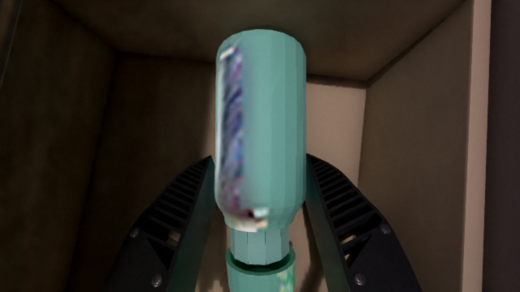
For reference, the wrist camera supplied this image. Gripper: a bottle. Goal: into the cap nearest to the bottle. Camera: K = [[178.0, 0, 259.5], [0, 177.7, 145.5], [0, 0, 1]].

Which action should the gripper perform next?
It's lined up and straight, so guide it straight in.
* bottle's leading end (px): x=260, y=247
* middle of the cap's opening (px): x=260, y=252
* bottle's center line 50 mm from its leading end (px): x=258, y=161
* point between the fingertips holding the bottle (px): x=259, y=163
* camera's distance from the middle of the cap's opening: 12.1 cm
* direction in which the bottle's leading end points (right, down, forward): [0.02, 1.00, -0.05]
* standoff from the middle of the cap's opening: 3.1 mm
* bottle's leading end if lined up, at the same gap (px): x=260, y=247
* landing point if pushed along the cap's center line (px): x=260, y=252
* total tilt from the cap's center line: 1 degree
